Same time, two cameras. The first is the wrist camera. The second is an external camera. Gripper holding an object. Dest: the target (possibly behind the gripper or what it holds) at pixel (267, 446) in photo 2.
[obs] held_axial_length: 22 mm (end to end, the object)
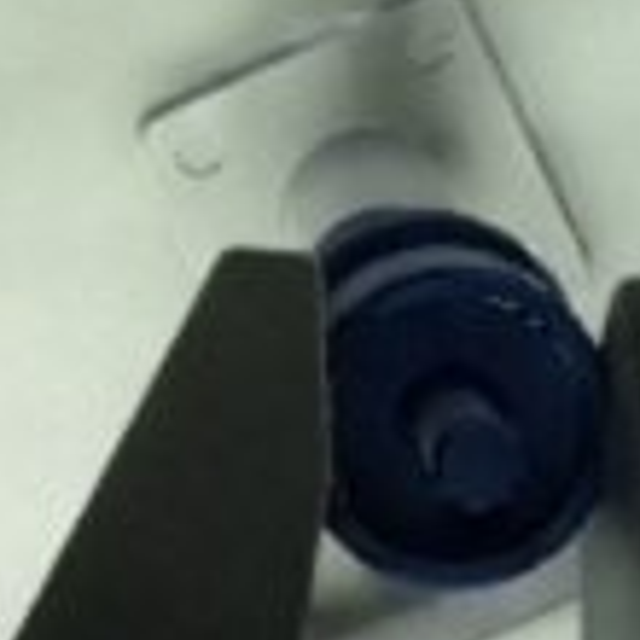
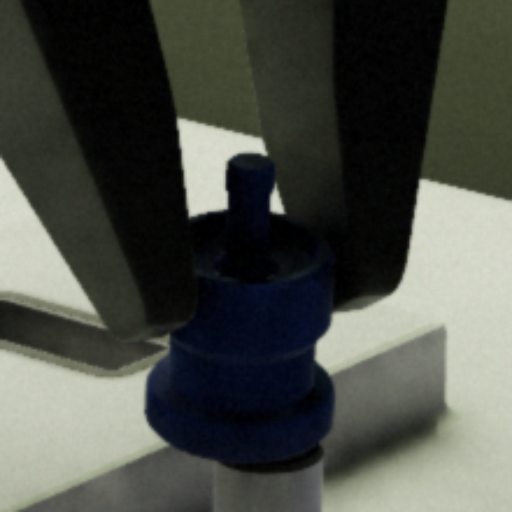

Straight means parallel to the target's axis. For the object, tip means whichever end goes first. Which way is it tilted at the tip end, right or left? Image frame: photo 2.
left
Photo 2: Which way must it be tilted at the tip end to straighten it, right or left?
right
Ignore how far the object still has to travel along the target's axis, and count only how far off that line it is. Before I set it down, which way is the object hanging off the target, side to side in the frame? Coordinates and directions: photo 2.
Left
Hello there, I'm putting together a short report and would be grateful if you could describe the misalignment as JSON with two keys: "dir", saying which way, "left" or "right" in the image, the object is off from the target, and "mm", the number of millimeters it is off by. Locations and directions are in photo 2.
{"dir": "left", "mm": 2.2}
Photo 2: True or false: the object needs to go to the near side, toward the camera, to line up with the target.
True
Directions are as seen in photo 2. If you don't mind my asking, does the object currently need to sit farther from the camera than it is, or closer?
closer
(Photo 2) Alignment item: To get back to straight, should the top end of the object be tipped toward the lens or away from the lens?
The top end should be tipped 8° away from the lens.
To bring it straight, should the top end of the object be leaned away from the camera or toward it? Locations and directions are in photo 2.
Lean it 8 degrees away from the camera.
